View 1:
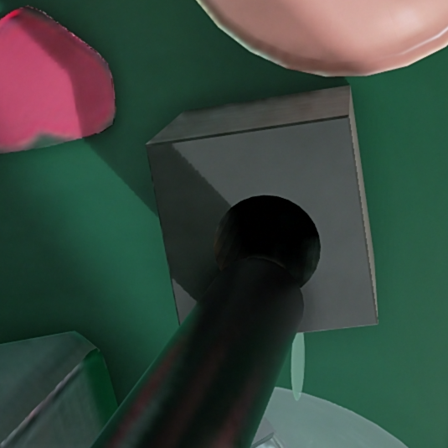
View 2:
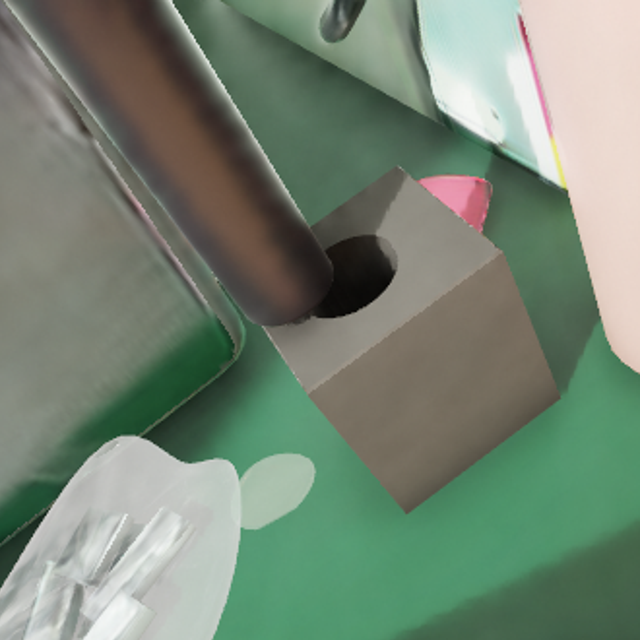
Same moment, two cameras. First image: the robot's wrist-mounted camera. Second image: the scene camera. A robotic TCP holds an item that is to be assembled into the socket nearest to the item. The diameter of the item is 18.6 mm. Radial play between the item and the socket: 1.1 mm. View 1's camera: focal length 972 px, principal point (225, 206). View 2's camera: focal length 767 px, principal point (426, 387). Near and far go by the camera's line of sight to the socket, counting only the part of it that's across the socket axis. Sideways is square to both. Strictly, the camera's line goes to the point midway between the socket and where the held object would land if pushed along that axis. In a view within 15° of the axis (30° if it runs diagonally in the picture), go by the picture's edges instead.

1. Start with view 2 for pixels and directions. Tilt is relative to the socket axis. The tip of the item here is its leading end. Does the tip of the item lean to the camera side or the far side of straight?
It leans to the camera side, by 4.7°.
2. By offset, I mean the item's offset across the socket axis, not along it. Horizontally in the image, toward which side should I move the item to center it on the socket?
The right.
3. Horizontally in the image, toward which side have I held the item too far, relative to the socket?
The left.
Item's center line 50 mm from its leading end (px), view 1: (195, 411)
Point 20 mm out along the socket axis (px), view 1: (256, 279)
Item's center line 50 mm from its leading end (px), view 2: (118, 40)
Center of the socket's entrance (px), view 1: (266, 247)
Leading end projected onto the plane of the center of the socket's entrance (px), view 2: (295, 298)
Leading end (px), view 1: (257, 302)
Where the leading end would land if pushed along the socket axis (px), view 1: (257, 299)
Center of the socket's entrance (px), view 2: (346, 275)
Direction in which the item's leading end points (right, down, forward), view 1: [0.21, -0.22, 0.95]
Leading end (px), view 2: (290, 292)
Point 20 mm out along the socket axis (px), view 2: (295, 193)
